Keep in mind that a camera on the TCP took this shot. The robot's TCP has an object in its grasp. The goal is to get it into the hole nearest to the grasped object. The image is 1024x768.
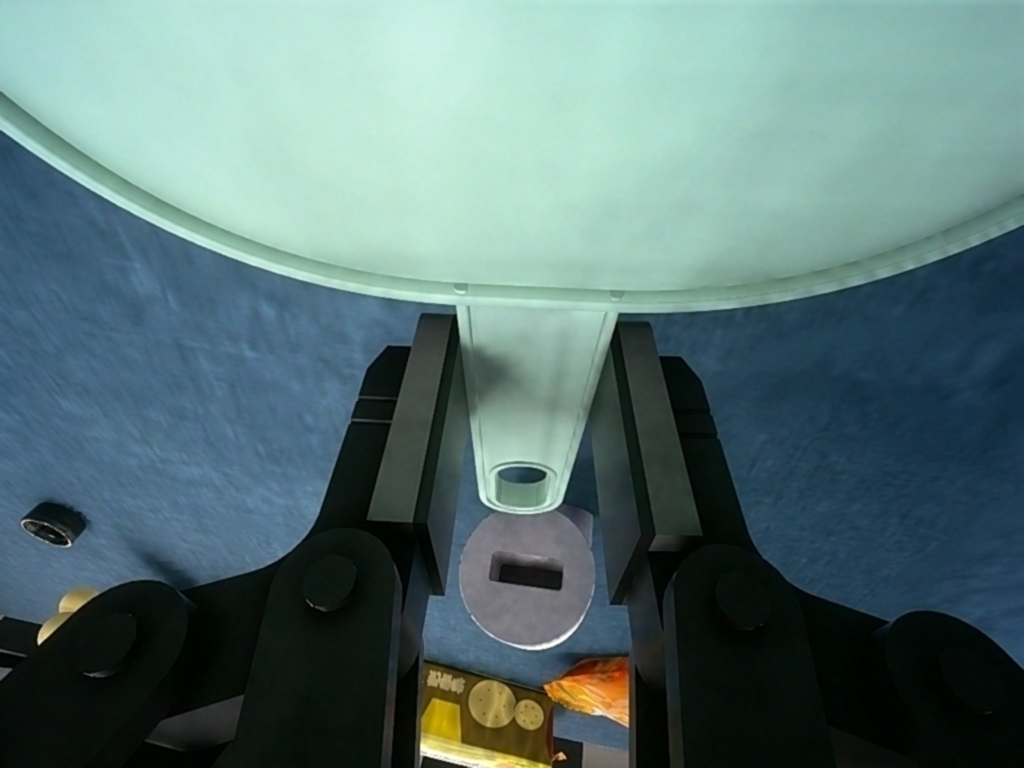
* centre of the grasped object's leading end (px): (520, 501)
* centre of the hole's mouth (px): (526, 570)
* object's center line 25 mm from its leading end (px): (524, 457)
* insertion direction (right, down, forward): [0.08, 0.47, 0.88]
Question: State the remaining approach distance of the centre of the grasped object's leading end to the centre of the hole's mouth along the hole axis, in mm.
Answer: Unclear when looking along the axis: about 19 to 36 mm. A look from the side would help.
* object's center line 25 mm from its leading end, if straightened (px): (512, 469)
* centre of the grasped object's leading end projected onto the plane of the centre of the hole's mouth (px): (526, 527)
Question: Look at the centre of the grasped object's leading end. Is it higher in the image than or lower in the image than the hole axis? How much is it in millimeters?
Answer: 12.6 mm higher
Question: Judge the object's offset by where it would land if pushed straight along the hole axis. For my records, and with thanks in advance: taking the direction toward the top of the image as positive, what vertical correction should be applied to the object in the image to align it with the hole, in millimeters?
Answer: -12.6 mm
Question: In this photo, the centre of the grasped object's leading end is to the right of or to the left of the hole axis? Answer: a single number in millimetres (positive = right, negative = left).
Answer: 0.3
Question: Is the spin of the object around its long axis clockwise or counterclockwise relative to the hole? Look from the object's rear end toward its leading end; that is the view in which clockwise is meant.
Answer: counterclockwise
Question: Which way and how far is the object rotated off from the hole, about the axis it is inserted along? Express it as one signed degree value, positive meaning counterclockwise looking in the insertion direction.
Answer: +6°
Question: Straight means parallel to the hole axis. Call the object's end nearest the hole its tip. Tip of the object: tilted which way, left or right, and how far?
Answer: 6° to the left
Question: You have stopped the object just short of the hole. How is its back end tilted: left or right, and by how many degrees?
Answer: Right, 6°
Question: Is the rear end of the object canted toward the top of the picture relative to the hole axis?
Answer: yes
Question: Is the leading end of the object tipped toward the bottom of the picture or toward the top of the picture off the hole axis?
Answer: down
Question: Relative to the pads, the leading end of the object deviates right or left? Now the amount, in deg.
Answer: 1° left
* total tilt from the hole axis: 9°
